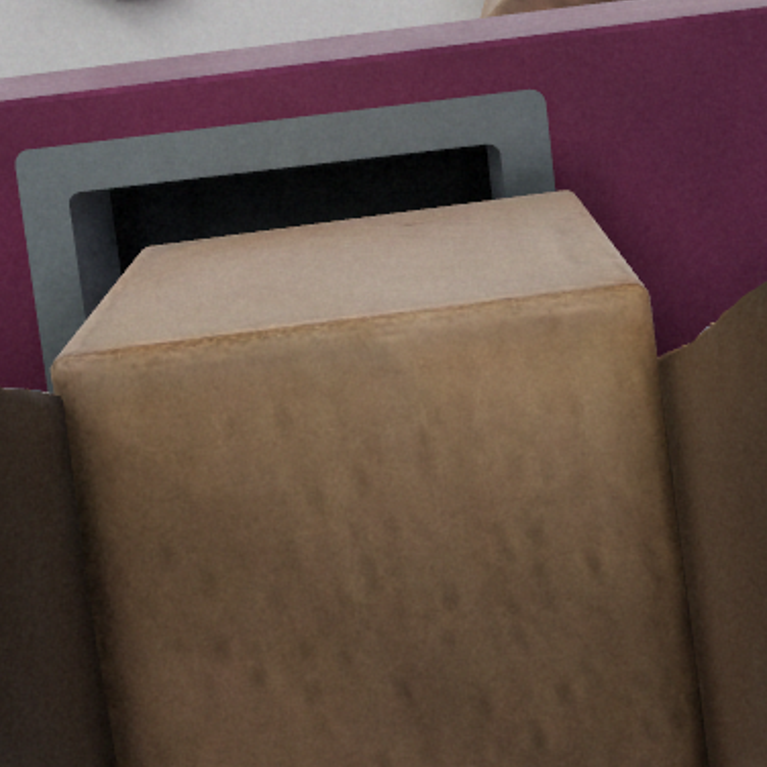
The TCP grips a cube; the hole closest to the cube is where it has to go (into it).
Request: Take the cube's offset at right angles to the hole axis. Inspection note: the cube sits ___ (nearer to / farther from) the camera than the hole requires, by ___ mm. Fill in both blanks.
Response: Farther from, 1.8 mm

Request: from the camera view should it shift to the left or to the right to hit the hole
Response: to the left

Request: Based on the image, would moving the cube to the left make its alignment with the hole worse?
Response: No

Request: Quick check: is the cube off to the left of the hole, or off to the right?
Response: It's off to the right.
